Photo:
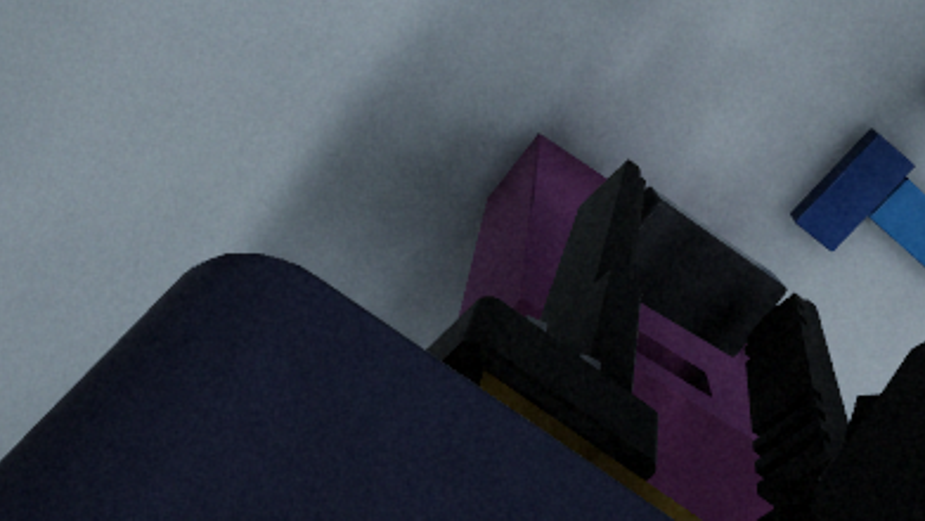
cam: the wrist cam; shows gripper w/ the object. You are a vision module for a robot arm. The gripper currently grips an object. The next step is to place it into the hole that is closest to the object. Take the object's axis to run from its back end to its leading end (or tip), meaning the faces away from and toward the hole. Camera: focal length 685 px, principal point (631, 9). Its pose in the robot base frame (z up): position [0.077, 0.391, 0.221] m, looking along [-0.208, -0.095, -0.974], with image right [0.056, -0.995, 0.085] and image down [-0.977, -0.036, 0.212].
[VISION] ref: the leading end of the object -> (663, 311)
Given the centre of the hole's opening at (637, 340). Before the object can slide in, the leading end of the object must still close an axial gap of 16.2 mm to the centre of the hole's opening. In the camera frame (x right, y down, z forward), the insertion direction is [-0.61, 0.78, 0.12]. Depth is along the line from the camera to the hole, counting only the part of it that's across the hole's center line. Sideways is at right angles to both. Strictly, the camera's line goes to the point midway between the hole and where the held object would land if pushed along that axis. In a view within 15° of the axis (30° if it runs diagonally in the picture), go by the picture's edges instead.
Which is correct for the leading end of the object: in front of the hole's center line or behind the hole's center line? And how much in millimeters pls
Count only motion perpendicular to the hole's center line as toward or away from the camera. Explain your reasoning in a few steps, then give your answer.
Leading end at (663, 311), hole at (637, 340)
Gap along the axis ≈ 16.2 mm
Pushed straight in, it lands at (617, 366)
Its miss has a component of 32.8 px toward the viewer
Scale that way ≈ 2.16 px/mm
Offset = 32.8 / 2.16 = 15.2 mm
So: in front, 15.2 mm
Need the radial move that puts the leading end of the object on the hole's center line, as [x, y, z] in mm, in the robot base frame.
[-4.1, -5.8, -13.4]
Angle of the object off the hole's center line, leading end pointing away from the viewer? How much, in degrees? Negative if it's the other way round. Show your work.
Leading end at (663, 311)
10 mm back along its center line: (693, 274)
If it were straight, that would be at (693, 276)
The difference has a component of 2.6 px away from the viewer
At about 1.64 px/mm, that's 2.6 / 1.64 = 1.6 mm
Its back end leans asin(1.6 / 10) = 9° that way, so its leading end points toward the viewer
So: -9
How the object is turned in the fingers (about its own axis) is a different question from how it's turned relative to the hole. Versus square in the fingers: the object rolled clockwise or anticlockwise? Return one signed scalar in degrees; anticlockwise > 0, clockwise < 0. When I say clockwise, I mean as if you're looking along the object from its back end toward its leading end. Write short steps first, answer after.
Across its leading end, its midline runs from (591, 268) to (727, 349)
Square in the fingers, that would run from (586, 253) to (737, 366)
So it's rolled about 15° anticlockwise
So: 15
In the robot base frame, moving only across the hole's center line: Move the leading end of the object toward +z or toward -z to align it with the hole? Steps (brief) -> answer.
Move to the right ≈ -0.3 mm, along [-0.50, -0.72, 0.49]
Move away from the viewer ≈ 15.1 mm, along [-0.28, -0.40, -0.87]
z: -0.3 × 0.49 + 15.1 × -0.87 = -13.3 mm
So: -z
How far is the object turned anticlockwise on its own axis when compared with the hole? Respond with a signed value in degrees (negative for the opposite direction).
13
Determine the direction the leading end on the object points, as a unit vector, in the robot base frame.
[-0.78, 0.61, 0.15]
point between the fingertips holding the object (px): (700, 258)
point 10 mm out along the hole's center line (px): (663, 309)
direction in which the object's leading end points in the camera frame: [-0.64, 0.77, -0.04]
